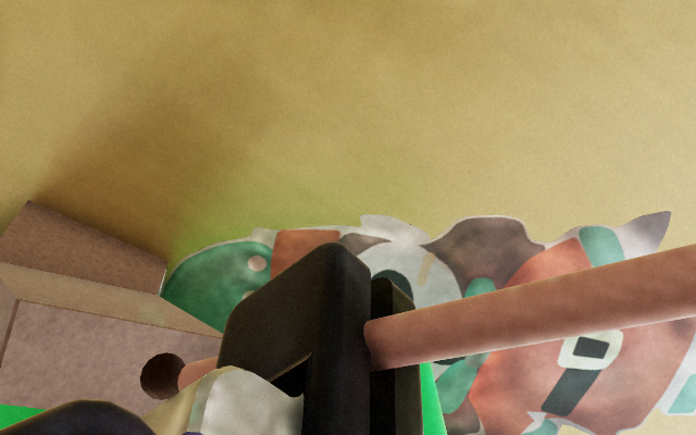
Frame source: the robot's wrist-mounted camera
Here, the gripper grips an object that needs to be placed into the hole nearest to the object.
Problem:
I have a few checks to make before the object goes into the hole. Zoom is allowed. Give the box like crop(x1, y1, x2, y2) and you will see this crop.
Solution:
crop(110, 300, 230, 420)
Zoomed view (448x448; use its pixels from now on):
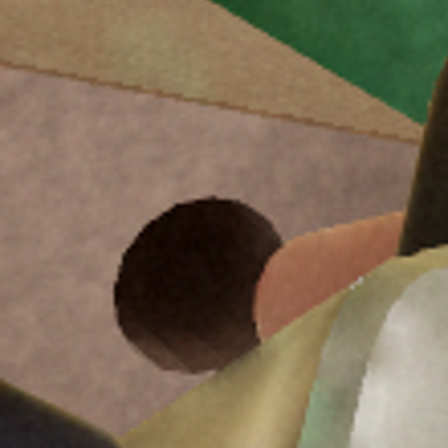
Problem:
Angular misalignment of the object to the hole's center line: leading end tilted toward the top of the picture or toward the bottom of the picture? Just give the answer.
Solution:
down
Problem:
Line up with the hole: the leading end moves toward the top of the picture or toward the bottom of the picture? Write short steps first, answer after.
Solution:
Leading end at (298,310), hole at (202,285)
Gap along the axis ≈ 10.9 mm
Pushed straight in, it lands at (215,242)
Its miss has a component of 40.7 px toward the top of the picture
Scale that way ≈ 22.02 px/mm
Offset = 40.7 / 22.02 = 1.8 mm
Answer: down
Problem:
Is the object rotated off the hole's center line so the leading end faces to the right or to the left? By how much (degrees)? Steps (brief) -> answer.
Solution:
Leading end at (298,310)
10 mm back along its center line: (440,281)
If it were straight, that would be at (386,383)
The difference has a component of 65.5 px to the right
At about 25.03 px/mm, that's 65.5 / 25.03 = 2.6 mm
Its back end leans asin(2.6 / 10) = 15° that way, so its leading end points to the left
Answer: 15 deg left
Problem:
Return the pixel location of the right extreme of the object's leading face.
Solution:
(357,300)
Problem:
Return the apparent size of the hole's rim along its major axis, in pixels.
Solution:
190
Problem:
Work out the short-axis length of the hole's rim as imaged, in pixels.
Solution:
163
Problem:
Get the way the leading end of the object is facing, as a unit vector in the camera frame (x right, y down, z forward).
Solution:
[-0.69, 0.26, 0.67]
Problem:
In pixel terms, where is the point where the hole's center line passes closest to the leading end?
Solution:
(284,357)
